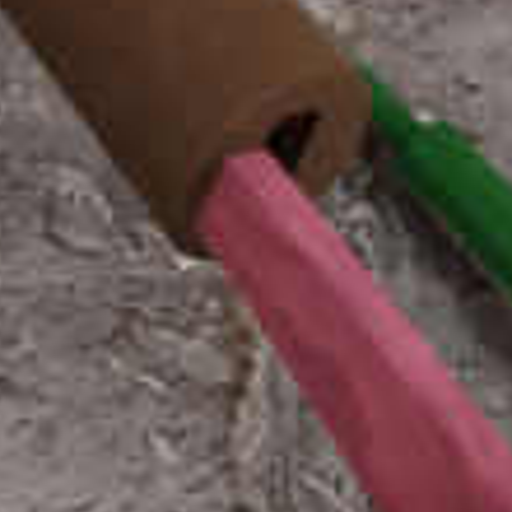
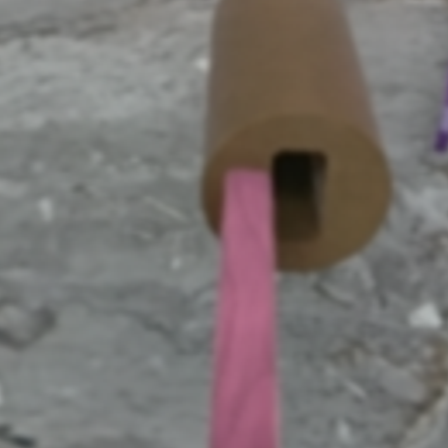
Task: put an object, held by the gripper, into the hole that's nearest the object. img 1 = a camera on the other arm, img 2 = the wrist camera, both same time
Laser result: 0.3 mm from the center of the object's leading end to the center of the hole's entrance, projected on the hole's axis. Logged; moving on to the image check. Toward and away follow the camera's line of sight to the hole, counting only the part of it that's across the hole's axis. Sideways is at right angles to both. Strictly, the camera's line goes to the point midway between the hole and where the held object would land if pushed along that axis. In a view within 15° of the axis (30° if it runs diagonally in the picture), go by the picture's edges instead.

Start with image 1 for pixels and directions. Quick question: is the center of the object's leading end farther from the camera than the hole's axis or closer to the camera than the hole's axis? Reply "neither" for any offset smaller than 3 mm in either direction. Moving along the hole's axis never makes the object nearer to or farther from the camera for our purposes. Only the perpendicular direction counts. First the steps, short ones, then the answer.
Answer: Image 1: leading end at (227, 184), hole at (274, 167)
Image 2: leading end at (246, 199), hole at (297, 197)
Let g be the gap along the axis, d the offset away from image 1's camera, and s the offset downward in image 1
s ≈ 4.7 mm
In image 1 it looks -2.1 mm out along the axis: 0.87 g + 0.5 d = -2.1
In image 2 it looks -6.7 mm across the axis (right is positive): 0.64 d - 0.77 s = -6.7
Solving: g = 0.4 mm, d = -4.8 mm
Answer: closer
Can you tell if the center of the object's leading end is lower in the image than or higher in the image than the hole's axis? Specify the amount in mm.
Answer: 4.7 mm lower
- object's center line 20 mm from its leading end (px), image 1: (322, 313)
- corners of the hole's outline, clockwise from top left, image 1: (276, 119), (325, 107), (272, 214), (222, 227)
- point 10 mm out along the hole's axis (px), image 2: (301, 240)
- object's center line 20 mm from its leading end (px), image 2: (244, 291)
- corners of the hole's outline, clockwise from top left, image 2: (272, 149), (328, 150), (320, 242), (267, 241)
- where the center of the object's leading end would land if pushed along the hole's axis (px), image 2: (246, 198)
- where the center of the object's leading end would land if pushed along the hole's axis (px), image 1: (226, 182)
